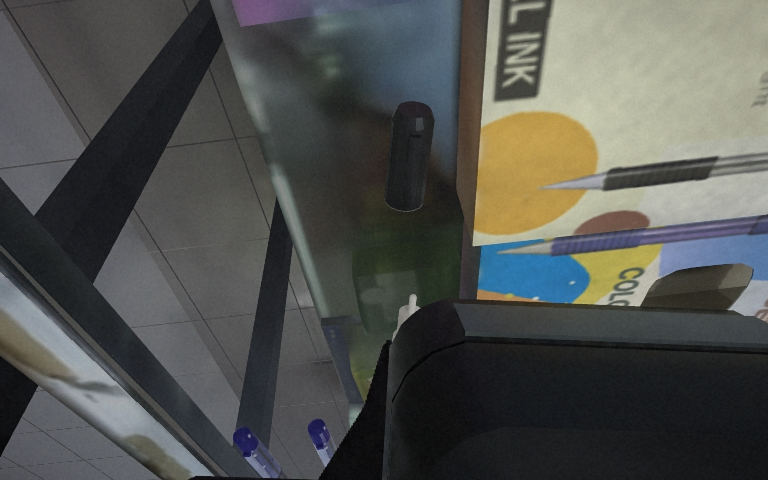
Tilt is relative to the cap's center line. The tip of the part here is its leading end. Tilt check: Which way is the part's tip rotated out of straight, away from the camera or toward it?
The tip is rotated 14° away from the camera.
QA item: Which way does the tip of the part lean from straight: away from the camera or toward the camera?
The tip leans 14° away from the camera.
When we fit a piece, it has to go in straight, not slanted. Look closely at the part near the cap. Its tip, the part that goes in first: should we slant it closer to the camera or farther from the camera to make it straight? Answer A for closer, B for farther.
A
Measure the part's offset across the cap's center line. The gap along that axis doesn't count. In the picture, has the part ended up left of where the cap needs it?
No
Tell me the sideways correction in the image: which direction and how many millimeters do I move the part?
Left, 6 mm
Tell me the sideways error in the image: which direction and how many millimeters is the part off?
Right, 6 mm
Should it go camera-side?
No.
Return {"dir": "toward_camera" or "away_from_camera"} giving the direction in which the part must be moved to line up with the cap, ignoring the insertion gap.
{"dir": "away_from_camera"}
